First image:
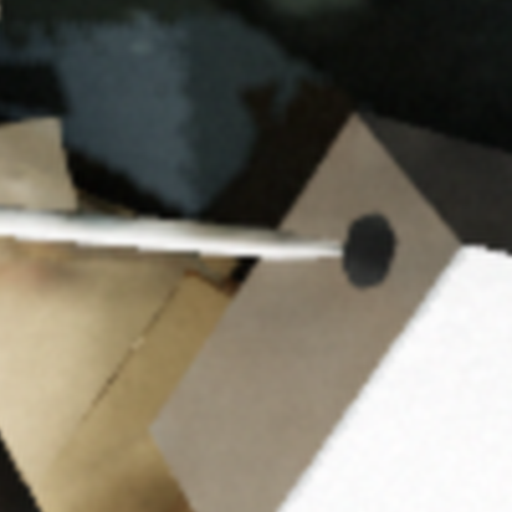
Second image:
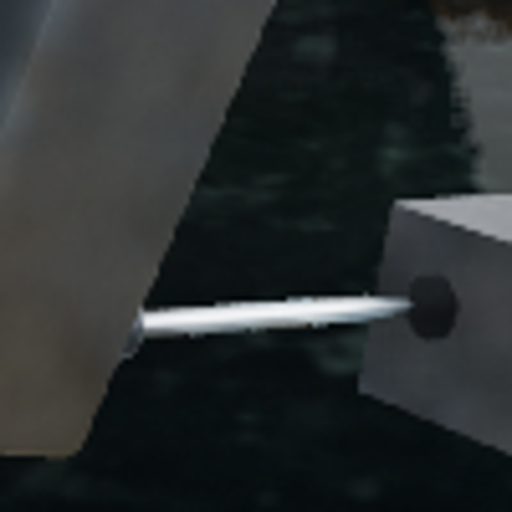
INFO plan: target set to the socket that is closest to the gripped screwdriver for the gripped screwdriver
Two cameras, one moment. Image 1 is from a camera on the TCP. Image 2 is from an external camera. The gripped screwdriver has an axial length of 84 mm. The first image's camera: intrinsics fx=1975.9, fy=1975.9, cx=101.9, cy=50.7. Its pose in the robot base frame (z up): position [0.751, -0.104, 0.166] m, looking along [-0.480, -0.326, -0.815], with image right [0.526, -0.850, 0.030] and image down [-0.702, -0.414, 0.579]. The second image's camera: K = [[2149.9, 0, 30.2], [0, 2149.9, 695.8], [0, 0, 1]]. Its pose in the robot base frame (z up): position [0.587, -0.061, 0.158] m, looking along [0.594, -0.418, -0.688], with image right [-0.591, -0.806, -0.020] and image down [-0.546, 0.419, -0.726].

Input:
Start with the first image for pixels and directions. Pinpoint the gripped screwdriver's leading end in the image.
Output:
[338, 249]

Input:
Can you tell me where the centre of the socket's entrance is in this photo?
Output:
[368, 251]

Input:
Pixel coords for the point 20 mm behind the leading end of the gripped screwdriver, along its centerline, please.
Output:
[98, 228]

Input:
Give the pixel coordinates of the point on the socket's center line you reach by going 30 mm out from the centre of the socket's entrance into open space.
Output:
[11, 169]

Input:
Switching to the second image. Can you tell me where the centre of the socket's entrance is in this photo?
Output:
[431, 307]

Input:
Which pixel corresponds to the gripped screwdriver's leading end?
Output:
[407, 304]

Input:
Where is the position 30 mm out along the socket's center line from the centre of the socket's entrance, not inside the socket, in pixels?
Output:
[148, 338]

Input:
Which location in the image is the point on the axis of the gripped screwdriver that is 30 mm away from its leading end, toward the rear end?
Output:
[148, 325]

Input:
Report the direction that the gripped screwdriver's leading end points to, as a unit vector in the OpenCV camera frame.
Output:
[0.71, -0.17, 0.68]

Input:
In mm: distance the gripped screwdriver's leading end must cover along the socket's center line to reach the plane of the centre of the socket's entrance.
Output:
3.1 mm

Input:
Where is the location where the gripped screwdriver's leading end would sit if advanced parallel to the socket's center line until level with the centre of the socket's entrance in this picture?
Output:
[433, 301]

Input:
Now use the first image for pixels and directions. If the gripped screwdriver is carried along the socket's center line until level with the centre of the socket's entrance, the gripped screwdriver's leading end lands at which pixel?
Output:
[370, 256]

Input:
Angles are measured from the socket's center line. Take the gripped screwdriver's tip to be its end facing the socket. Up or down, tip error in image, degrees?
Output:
Up 6°

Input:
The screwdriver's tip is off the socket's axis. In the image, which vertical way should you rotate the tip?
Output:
Down

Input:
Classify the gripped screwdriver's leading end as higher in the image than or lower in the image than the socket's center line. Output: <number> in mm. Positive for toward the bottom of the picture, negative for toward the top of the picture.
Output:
0.4

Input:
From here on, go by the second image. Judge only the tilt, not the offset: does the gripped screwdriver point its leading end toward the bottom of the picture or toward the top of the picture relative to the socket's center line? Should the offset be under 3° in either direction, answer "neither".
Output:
neither
